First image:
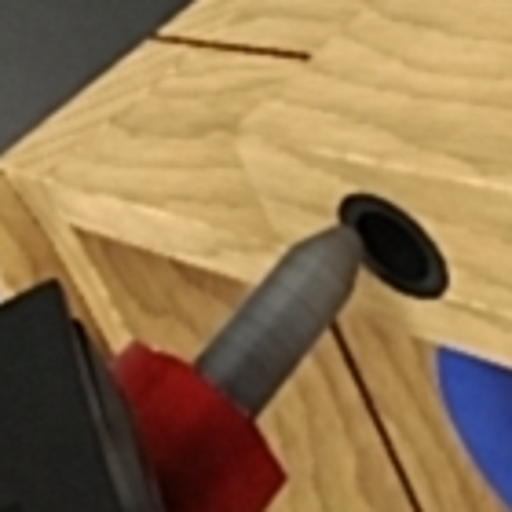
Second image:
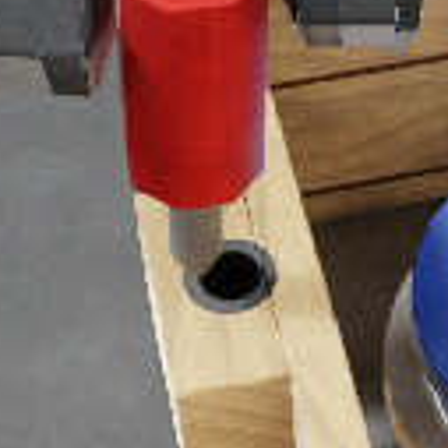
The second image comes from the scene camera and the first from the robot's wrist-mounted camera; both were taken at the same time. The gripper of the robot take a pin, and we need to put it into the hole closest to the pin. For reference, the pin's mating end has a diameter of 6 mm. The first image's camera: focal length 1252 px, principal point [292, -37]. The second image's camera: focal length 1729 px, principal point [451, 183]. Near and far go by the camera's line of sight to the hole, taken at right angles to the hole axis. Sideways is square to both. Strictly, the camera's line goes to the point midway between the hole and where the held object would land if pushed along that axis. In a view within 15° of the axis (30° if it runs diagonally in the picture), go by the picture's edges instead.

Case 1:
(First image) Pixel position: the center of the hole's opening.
[391, 247]
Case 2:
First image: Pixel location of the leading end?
[349, 235]
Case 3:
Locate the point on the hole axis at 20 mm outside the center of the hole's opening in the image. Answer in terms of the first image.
[227, 431]
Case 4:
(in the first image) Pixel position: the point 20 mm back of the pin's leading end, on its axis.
[184, 439]
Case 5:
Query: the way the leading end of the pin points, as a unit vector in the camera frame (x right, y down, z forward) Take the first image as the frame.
[0.59, -0.58, 0.56]
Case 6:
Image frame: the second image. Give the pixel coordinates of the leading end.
[196, 267]
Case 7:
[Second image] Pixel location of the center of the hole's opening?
[230, 275]
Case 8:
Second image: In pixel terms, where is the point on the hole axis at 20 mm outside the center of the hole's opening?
[218, 162]
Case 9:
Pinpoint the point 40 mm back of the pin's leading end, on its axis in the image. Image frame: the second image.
[191, 6]
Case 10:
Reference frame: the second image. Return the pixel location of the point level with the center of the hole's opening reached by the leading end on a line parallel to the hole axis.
[198, 284]
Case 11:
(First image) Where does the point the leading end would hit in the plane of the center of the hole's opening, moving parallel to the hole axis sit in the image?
[373, 210]
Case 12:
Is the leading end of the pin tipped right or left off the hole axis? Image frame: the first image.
left
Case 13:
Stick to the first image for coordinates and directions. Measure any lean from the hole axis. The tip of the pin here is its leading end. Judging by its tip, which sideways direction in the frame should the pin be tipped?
Right
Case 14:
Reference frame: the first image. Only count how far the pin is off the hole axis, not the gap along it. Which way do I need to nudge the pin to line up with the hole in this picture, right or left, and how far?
Right, 3 mm
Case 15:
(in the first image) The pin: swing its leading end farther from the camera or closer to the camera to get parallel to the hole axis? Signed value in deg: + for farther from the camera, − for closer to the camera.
+2
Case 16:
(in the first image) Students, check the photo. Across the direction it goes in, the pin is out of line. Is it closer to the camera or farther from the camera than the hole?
Closer
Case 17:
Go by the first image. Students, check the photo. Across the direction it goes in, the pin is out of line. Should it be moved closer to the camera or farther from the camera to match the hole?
Farther
